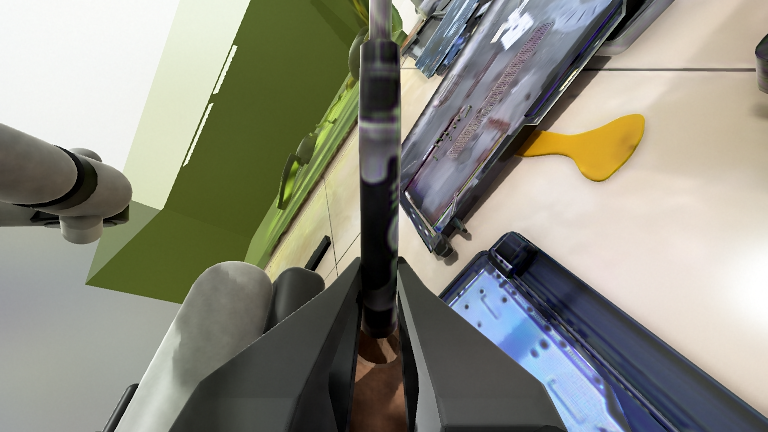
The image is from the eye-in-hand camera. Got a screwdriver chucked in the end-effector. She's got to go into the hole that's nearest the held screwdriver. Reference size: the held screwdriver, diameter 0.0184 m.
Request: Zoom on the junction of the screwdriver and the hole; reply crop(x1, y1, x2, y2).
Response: crop(300, 180, 500, 380)
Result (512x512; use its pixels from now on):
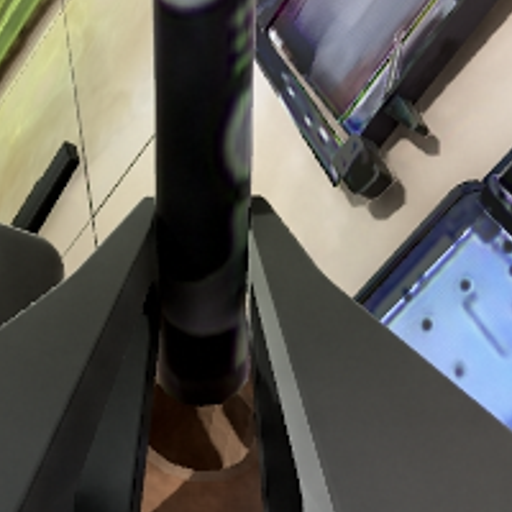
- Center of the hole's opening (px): (197, 419)
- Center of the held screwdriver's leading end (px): (202, 371)
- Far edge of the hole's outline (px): (205, 376)
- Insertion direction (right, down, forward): [-0.17, 0.94, 0.28]
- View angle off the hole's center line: 46°
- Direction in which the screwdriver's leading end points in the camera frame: [-0.01, 0.91, 0.42]
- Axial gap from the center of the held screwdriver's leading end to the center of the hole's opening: 8.2 mm
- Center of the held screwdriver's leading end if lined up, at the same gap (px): (204, 385)
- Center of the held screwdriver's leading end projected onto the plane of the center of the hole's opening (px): (196, 404)
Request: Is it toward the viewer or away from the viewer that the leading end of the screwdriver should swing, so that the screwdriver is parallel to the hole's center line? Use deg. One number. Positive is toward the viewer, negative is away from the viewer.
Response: +9
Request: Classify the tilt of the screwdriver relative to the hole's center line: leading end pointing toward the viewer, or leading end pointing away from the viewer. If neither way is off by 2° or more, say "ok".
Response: Away
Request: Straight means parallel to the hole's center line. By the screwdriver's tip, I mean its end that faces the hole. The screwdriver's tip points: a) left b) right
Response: b
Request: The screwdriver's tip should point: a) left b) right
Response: a
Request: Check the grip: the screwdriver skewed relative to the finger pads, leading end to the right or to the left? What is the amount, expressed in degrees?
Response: 1° left
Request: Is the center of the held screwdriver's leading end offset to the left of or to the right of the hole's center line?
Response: Left
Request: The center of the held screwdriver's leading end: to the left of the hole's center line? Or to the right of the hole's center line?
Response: Left
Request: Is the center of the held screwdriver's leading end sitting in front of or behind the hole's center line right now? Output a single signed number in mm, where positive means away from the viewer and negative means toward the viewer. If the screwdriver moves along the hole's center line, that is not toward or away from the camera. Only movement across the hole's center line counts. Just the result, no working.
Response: +3.7
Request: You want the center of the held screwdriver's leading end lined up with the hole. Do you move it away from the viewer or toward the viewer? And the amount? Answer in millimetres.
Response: 3.7 mm toward
